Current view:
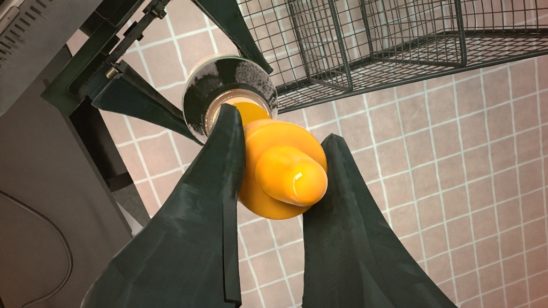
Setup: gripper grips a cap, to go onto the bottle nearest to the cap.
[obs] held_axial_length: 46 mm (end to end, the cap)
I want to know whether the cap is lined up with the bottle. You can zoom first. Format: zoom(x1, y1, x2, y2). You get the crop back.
zoom(110, 58, 360, 308)
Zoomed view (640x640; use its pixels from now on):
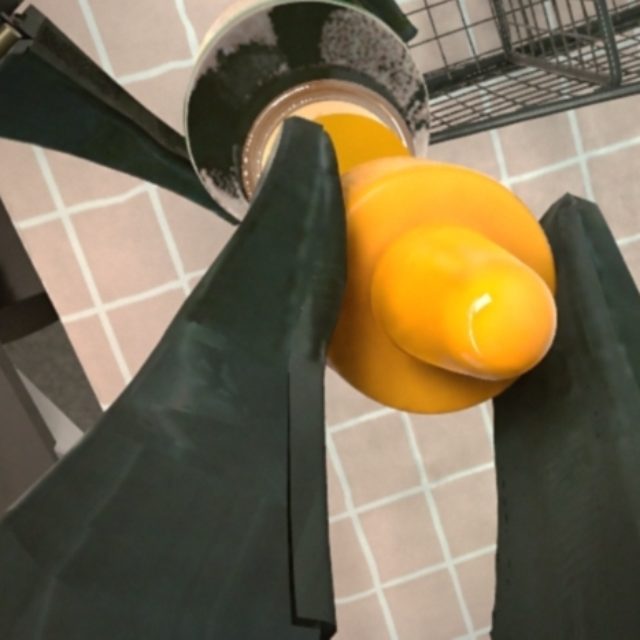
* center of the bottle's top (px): (342, 189)
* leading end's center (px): (402, 274)
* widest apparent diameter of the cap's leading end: 234 px
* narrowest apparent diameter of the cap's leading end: 226 px
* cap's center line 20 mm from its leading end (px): (438, 292)
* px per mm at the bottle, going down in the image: 5.9
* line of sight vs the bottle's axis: 14°

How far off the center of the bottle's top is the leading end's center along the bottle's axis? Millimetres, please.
Unclear when looking along the axis: roughly 24 to 42 mm. A look from the side would help.
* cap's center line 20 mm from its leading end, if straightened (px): (430, 323)

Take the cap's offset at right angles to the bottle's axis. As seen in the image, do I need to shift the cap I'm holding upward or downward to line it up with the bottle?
upward

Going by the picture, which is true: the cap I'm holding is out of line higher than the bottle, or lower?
lower

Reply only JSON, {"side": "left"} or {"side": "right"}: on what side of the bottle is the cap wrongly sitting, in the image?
{"side": "right"}

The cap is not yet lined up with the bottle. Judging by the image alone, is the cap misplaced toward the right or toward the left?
Toward the right

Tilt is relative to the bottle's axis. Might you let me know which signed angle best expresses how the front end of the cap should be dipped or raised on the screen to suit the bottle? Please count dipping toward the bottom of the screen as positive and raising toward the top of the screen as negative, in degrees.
-10°
